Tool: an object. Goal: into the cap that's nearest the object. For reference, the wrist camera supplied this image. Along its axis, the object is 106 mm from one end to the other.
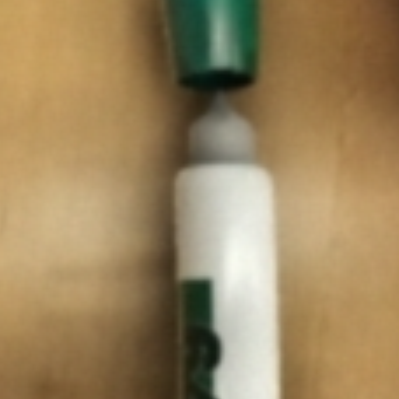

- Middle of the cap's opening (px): (216, 81)
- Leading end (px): (219, 91)
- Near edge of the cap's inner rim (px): (215, 70)
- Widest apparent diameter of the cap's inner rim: 78 px
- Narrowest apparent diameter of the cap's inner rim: 20 px
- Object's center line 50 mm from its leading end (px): (228, 368)
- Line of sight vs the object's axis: 74 degrees
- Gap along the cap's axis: 1 mm
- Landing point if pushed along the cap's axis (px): (219, 84)
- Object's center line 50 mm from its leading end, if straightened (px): (228, 368)

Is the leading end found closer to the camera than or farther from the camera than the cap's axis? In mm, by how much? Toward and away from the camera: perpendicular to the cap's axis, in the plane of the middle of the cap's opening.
Hard to tell from this view: somewhere between 2 mm closer and 9 mm farther. A closer look or another angle would help.

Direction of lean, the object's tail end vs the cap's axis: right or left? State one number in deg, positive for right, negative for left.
0
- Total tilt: 1 degree
